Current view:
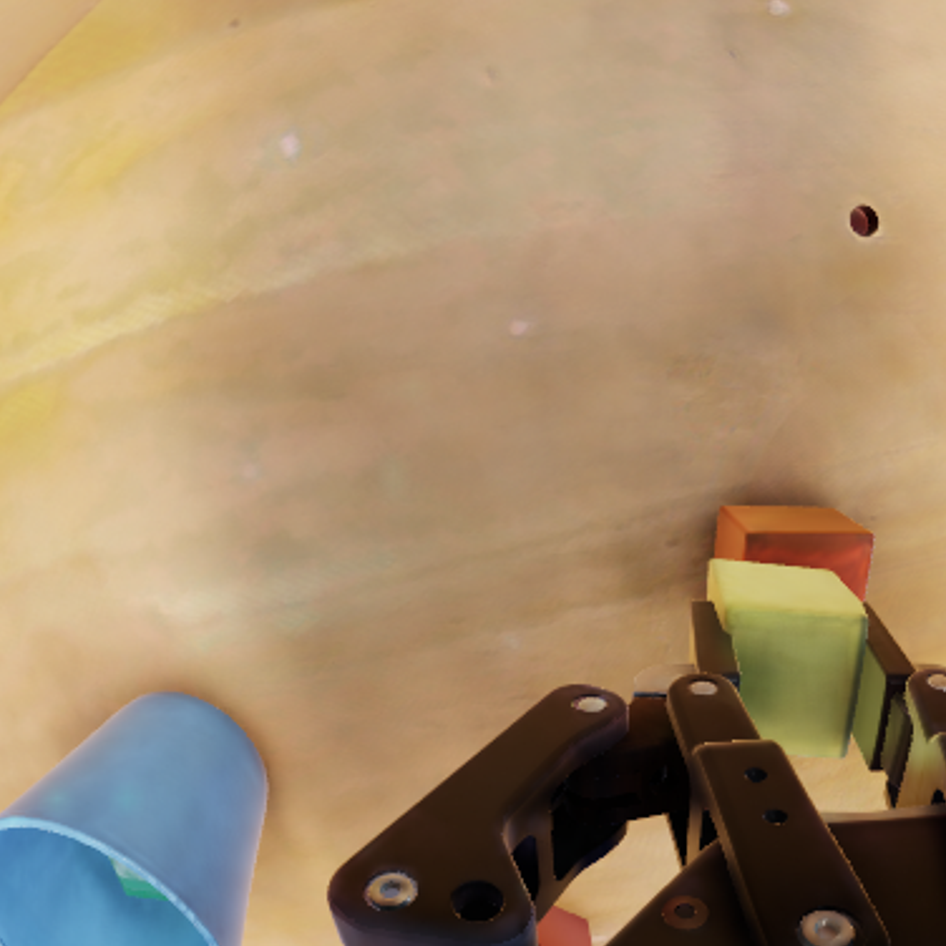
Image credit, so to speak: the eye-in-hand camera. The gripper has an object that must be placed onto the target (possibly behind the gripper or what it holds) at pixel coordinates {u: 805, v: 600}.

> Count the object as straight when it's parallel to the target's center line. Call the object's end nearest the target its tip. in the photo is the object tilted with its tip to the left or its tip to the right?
right
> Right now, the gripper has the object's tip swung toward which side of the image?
Right
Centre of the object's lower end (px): (766, 627)
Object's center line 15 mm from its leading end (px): (770, 656)
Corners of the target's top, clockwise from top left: (744, 531), (877, 532), (857, 659), (731, 666)
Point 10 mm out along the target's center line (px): (819, 614)
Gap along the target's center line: 16.3 mm
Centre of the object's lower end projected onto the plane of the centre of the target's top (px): (746, 603)
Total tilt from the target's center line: 15 degrees
